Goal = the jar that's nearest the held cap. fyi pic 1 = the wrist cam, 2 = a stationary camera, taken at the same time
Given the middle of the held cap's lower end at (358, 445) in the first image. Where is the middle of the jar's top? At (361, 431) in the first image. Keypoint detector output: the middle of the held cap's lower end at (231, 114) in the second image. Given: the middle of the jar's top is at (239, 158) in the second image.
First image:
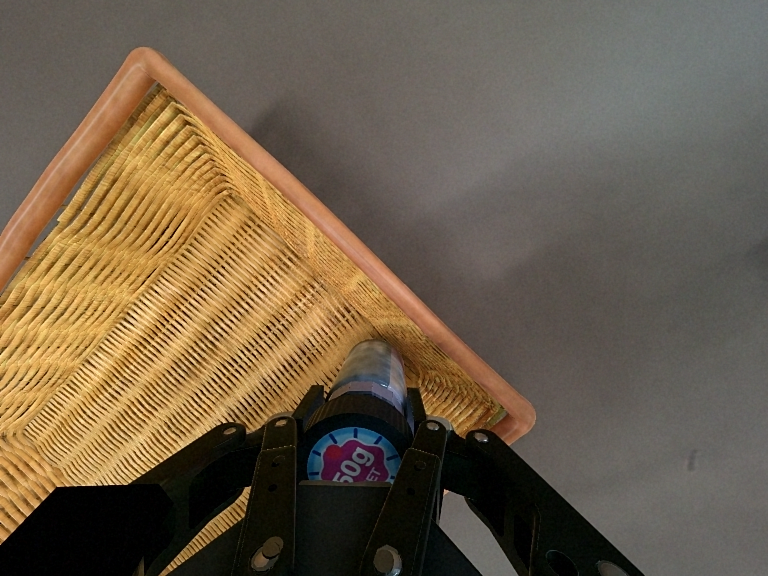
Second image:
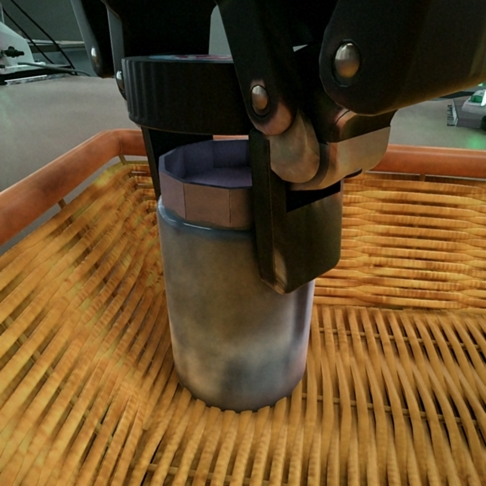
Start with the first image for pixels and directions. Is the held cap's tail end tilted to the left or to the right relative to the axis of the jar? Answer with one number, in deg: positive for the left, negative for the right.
-2

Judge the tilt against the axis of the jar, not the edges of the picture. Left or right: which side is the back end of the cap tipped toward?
Right

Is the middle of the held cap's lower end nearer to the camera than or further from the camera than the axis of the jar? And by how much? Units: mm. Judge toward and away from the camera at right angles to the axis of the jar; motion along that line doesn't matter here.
Nearer, 2 mm
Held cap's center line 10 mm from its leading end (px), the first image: (355, 463)
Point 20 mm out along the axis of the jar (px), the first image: (354, 463)
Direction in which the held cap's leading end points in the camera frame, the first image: [0.02, -0.14, 0.99]
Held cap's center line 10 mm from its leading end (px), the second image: (231, 72)
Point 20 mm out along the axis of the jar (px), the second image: (239, 81)
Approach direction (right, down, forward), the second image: [-0.01, 0.87, 0.49]
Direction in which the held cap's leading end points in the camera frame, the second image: [0.00, 0.89, 0.46]
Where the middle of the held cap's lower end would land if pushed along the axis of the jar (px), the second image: (231, 160)
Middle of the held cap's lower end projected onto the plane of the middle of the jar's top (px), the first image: (362, 427)

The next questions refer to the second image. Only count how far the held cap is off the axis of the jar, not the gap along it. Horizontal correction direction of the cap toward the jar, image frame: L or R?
R

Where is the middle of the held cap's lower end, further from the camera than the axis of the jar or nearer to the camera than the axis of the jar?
Nearer
